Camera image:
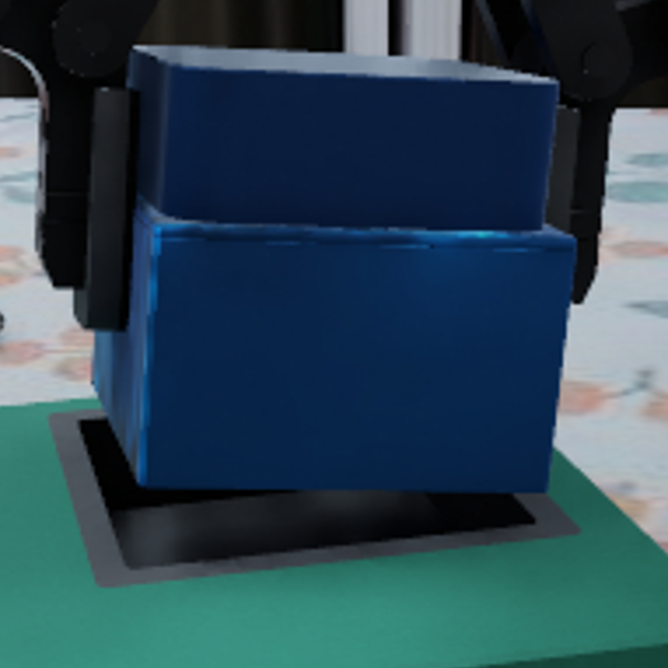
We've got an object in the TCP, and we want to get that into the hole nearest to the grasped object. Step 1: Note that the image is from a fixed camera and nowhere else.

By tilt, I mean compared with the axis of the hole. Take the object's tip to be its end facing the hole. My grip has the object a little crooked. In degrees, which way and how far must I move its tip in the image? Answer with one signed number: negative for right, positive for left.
-6°
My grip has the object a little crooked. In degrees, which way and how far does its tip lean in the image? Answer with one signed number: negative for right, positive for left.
6°
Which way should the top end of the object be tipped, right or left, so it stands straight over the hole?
It should be tipped left.
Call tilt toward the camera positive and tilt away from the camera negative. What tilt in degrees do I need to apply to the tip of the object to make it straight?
-6°
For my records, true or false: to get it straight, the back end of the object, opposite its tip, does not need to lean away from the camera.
True
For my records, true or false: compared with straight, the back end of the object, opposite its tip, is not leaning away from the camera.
False
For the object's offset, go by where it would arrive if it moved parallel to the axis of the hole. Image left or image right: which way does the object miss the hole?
Image right
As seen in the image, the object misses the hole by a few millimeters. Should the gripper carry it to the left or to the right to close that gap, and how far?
To the left, 2.3 mm
